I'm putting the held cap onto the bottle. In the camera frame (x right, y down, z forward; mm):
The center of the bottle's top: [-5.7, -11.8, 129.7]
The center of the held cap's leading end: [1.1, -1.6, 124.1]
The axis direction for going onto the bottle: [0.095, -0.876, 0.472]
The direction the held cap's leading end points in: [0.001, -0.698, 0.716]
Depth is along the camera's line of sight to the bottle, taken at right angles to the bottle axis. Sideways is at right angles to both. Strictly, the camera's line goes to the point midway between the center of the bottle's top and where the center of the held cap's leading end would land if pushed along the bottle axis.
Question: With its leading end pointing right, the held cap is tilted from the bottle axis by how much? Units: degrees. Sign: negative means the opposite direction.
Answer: -3.8

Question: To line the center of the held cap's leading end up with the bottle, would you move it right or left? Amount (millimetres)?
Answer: 8 mm left

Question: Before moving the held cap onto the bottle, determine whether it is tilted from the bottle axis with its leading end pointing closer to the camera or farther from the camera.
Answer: Farther
